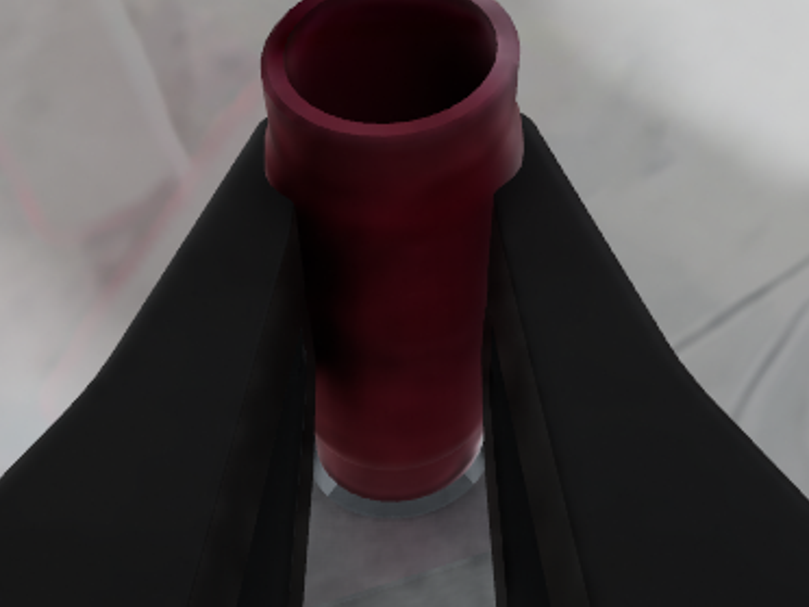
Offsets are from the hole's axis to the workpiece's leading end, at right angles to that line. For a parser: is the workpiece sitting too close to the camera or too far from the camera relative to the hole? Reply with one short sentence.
It is too close to the camera.
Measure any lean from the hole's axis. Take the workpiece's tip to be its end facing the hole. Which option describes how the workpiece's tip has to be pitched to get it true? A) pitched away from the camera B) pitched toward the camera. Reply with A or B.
B
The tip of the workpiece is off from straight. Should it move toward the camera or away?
toward
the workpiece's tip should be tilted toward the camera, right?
yes
